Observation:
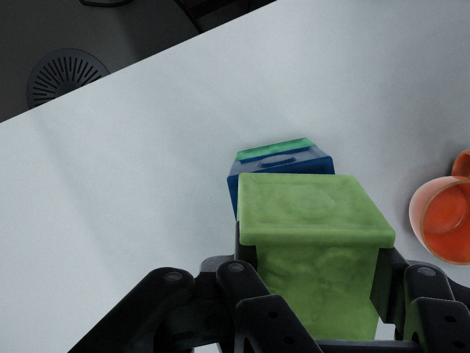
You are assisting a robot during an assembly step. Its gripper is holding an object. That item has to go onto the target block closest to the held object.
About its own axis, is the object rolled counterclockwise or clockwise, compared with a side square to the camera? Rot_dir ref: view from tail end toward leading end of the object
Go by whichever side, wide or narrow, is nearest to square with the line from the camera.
Clockwise
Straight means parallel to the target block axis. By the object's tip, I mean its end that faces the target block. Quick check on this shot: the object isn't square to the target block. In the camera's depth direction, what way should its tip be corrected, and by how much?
Away from the camera, 12°
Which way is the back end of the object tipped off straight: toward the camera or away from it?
The back end is tipped away from the camera.
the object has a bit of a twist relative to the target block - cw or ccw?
cw
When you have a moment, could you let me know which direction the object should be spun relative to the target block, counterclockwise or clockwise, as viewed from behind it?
Counterclockwise
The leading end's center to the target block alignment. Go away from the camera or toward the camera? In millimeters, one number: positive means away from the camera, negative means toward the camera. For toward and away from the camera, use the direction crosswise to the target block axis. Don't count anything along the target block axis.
-0.3
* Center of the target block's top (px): (288, 218)
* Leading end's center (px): (291, 223)
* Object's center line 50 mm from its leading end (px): (309, 288)
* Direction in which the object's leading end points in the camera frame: [-0.01, -0.38, 0.92]
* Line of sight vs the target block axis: 17°
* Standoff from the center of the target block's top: 8.6 mm
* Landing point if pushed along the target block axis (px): (290, 218)
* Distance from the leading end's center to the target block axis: 0.9 mm
